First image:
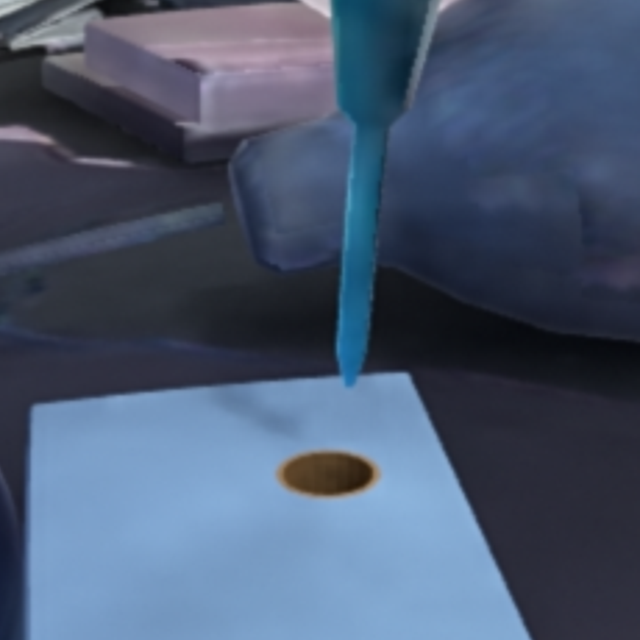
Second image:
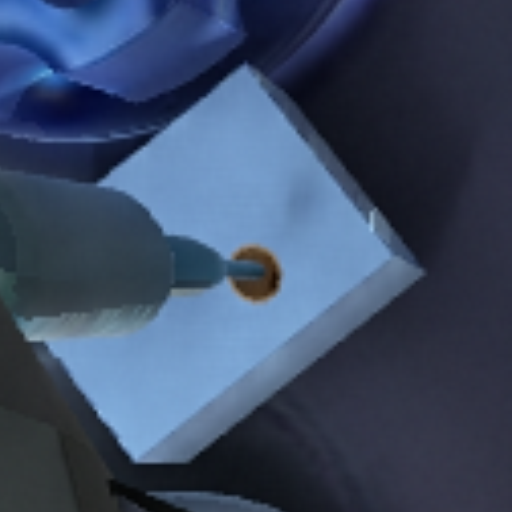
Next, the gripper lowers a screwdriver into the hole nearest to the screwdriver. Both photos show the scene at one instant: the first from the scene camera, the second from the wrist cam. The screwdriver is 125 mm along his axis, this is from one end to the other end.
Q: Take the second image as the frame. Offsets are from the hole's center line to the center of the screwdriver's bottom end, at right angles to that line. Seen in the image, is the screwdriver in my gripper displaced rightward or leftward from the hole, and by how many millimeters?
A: Rightward, 2 mm
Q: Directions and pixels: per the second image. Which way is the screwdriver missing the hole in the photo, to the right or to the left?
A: It's missing it to the right.
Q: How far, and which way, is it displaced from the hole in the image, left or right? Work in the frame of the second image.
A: 2 mm right
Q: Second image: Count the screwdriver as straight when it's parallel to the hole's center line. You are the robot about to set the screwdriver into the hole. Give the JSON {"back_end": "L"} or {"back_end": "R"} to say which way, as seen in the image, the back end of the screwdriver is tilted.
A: {"back_end": "L"}
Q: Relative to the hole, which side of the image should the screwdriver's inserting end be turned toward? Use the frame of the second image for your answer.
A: Left
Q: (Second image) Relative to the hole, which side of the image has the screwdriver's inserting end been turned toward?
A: Right
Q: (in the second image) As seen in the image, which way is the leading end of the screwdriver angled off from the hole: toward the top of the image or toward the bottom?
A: top
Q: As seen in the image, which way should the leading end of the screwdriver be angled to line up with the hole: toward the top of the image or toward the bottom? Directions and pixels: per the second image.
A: bottom
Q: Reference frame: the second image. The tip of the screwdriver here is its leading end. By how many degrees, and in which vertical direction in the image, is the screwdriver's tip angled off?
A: 3° up
